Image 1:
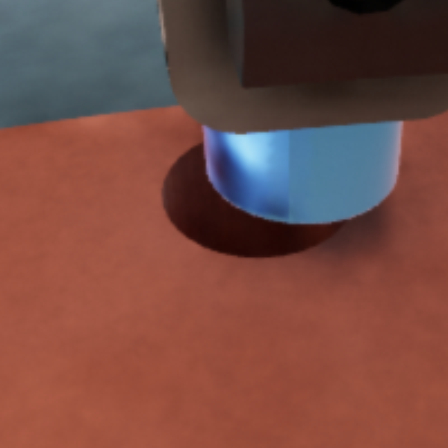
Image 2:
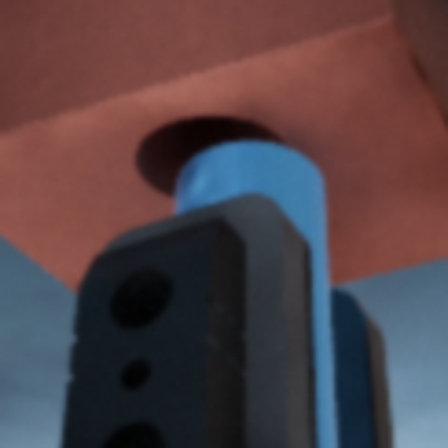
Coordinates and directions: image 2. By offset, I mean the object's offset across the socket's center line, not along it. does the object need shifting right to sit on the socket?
no
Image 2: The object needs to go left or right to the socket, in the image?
Left
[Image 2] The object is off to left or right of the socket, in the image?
Right
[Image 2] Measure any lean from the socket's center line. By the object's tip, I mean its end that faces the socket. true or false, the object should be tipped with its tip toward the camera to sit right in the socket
true
